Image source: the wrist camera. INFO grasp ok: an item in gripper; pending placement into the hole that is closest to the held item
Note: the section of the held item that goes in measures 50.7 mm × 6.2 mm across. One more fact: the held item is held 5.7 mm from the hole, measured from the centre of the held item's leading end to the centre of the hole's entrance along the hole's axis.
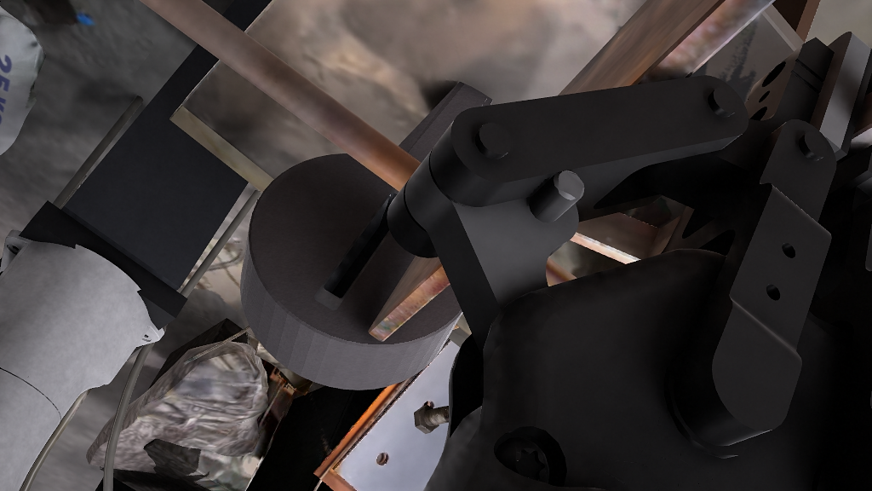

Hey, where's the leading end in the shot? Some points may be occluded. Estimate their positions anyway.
(409, 281)
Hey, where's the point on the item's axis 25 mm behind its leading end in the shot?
(437, 253)
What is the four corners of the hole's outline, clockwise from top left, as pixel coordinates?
(392, 191), (409, 201), (341, 299), (322, 288)
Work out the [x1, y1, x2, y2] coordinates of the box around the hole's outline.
[322, 191, 409, 299]
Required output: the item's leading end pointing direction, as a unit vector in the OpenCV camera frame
[-0.37, 0.39, 0.84]
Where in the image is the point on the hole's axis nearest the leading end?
(371, 233)
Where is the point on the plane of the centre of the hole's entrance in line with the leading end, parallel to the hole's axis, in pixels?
(405, 290)
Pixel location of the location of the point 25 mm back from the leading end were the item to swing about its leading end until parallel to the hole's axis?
(428, 239)
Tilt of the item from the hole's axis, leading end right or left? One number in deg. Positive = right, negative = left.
-9
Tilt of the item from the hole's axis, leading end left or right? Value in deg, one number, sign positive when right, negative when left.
-9
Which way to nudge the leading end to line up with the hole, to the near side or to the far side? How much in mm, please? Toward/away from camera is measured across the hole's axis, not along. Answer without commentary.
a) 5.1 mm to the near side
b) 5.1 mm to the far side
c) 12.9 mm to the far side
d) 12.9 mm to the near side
c
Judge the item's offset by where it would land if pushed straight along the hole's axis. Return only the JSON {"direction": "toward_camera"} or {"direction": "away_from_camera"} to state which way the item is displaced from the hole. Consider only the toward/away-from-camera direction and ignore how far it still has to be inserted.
{"direction": "toward_camera"}
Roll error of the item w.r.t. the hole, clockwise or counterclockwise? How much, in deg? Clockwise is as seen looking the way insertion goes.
0°
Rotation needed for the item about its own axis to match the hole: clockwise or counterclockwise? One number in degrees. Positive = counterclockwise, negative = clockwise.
0
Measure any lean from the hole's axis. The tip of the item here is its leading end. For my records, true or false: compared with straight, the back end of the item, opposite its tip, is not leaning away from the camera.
True
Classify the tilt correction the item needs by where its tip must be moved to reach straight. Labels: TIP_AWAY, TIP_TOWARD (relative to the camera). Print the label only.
TIP_TOWARD
